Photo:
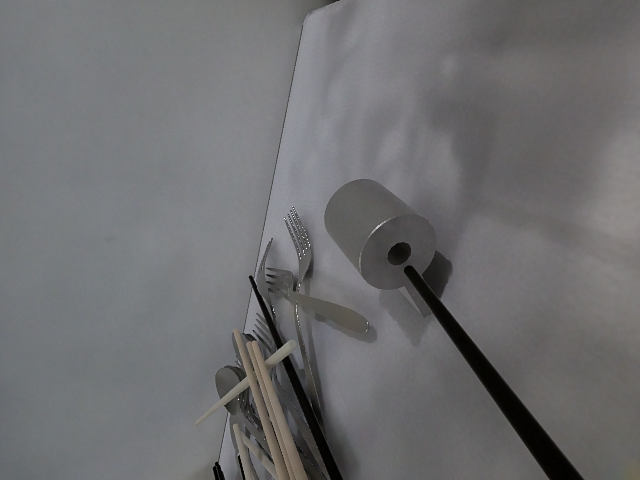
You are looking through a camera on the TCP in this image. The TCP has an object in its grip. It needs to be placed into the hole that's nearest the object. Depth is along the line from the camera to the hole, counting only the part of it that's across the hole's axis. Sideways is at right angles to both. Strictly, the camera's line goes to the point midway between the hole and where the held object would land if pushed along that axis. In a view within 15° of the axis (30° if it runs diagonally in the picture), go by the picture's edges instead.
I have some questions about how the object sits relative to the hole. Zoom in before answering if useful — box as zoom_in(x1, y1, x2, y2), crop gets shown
zoom_in(360, 210, 460, 310)
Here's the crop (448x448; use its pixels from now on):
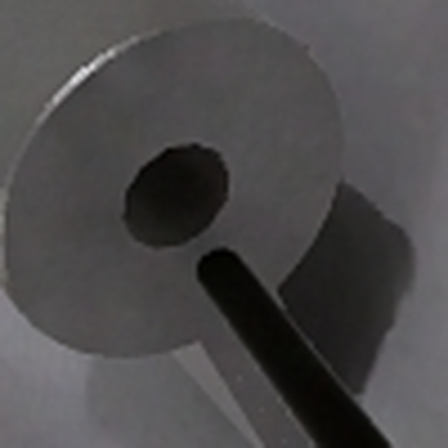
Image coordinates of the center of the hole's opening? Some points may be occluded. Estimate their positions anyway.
(176, 196)
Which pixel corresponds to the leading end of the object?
(215, 264)
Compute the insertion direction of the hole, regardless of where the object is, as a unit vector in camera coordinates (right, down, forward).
[-0.33, -0.45, 0.83]
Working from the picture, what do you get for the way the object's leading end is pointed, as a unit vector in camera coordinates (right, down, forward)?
[-0.19, -0.43, 0.88]
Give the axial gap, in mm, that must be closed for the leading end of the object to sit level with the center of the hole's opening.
3 mm
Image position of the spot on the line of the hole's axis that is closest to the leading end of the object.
(191, 211)
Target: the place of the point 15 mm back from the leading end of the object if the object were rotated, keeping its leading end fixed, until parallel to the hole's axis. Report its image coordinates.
(303, 353)
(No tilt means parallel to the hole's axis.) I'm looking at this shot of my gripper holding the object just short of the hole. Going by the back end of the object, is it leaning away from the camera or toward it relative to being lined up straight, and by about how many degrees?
Toward the camera, 7°
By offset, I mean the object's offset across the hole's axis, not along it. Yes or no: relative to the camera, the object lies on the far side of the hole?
Yes
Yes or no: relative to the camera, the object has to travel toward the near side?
Yes
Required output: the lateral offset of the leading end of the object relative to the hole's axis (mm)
7
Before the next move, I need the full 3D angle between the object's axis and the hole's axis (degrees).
9
